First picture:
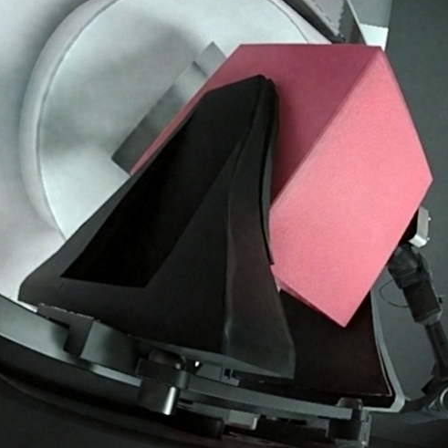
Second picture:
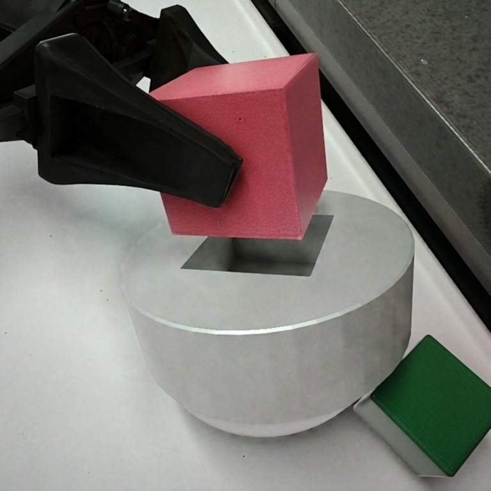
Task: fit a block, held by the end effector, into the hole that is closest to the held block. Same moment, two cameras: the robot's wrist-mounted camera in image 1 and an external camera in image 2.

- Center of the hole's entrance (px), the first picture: [211, 145]
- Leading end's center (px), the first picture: [235, 156]
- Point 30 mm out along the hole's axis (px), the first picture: [253, 158]
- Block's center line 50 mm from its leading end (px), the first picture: [338, 192]
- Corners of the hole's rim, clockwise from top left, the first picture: [212, 40], [291, 136], [213, 242], [109, 158]
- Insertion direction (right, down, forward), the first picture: [-0.59, -0.18, 0.79]
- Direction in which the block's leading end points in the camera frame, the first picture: [-0.63, -0.22, 0.75]
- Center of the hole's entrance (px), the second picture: [261, 240]
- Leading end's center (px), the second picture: [254, 205]
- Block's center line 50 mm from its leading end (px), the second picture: [236, 99]
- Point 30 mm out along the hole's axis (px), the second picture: [253, 183]
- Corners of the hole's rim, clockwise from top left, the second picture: [227, 214], [334, 214], [310, 277], [179, 268]
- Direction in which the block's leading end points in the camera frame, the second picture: [0.16, 0.84, 0.51]
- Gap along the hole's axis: 18.8 mm
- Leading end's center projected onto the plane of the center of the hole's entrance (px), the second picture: [259, 240]
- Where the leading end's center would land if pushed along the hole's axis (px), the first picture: [211, 148]
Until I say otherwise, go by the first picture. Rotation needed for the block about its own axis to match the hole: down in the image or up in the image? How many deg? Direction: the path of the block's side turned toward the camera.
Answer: 0°
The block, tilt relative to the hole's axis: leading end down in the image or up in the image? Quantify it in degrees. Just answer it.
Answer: Up, 1°
